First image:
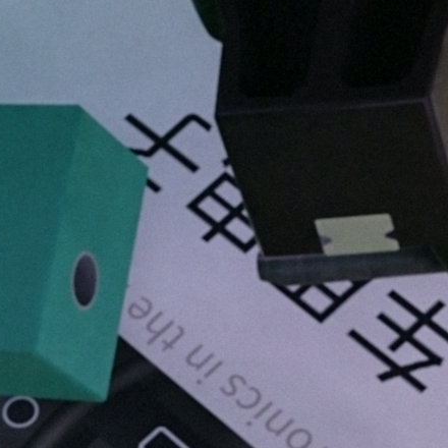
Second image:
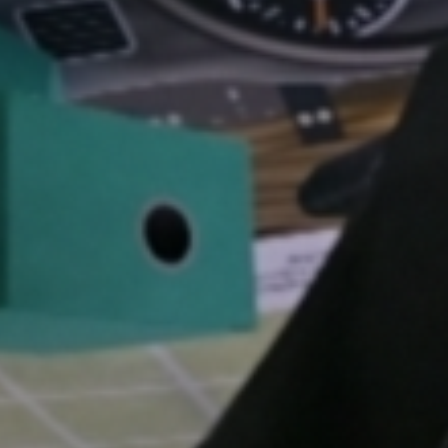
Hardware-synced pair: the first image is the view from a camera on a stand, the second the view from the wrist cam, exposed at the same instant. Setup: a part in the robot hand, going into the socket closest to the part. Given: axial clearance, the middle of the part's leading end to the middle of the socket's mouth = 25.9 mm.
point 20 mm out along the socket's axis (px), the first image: [218, 286]
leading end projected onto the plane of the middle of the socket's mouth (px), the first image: [87, 259]
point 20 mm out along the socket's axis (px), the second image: [292, 207]
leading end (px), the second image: [313, 199]
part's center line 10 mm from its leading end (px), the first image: [333, 259]
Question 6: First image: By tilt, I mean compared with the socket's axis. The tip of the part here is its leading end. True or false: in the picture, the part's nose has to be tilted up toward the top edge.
True
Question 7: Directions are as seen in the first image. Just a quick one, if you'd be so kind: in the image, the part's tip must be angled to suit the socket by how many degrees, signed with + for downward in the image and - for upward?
-7.1°
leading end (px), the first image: [260, 266]
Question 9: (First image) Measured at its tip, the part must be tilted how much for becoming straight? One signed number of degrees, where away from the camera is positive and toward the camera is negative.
+7.6°
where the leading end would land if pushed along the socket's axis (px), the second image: [148, 236]
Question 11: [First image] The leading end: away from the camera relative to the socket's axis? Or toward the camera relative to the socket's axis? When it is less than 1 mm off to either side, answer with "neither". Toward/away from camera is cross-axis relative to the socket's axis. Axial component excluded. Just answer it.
neither
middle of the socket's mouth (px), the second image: [167, 234]
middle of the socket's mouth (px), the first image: [85, 280]
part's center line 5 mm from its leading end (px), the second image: [343, 185]
